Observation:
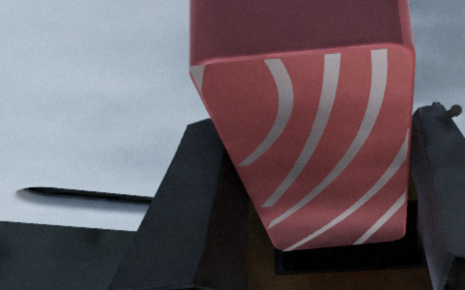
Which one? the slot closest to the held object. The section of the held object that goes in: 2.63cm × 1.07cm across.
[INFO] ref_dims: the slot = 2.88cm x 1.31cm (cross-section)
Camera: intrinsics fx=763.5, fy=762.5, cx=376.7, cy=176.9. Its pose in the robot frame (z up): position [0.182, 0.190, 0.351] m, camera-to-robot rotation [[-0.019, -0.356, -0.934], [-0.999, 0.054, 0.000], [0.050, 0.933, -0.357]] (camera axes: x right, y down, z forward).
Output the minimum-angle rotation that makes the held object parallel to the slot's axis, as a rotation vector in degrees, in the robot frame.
[0, -1, 0]
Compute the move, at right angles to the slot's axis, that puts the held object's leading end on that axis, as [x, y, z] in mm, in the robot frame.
[0.0, -2.4, 2.4]
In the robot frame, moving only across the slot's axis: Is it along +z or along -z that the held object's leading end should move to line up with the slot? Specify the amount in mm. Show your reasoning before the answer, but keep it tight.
Move right ≈ 2.0 mm, along [0.00, -0.99, -0.15]
Move farther from the camera ≈ -2.8 mm, along [0.00, 0.15, -0.99]
z: 2.0 × -0.15 + -2.8 × -0.99 = 2.5 mm
=> +z, 2.5 mm
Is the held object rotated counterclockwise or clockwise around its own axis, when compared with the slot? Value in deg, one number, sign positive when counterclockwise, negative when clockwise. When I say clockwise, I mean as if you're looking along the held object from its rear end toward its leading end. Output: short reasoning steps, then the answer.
Across its leading end, its midline runs from (278, 227) to (399, 216)
Matched to the slot, that would run from (278, 225) to (399, 219)
So it's rolled about 3° counterclockwise
=> +3
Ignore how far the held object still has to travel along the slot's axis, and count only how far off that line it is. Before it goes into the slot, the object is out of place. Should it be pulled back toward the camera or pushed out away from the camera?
Pulled back
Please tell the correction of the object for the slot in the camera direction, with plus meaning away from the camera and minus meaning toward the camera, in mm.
-2.8 mm
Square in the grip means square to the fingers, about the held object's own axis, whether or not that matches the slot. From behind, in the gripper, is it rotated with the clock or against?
against
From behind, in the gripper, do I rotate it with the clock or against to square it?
with
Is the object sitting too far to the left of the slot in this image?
Yes
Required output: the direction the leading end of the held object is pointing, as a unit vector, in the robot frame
[-1.00, 0.00, 0.02]
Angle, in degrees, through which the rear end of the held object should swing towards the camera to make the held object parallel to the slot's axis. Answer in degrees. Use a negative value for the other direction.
+1
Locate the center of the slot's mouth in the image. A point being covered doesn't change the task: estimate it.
(352, 237)
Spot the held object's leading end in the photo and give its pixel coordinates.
(339, 222)
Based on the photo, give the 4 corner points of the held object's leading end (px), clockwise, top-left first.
(277, 203), (396, 192), (401, 241), (280, 252)
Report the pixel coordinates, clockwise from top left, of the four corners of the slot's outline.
(282, 210), (419, 203), (423, 264), (283, 271)
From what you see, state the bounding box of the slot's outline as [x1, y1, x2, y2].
[282, 203, 423, 271]
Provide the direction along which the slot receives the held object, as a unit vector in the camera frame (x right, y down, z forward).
[0.02, 0.36, 0.93]
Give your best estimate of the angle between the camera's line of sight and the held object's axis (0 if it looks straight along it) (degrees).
19°
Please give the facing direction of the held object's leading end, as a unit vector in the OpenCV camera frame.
[0.02, 0.37, 0.93]
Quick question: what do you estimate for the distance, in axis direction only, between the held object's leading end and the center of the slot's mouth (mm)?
3.0 mm
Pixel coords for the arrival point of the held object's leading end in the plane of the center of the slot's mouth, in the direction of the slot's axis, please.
(340, 226)
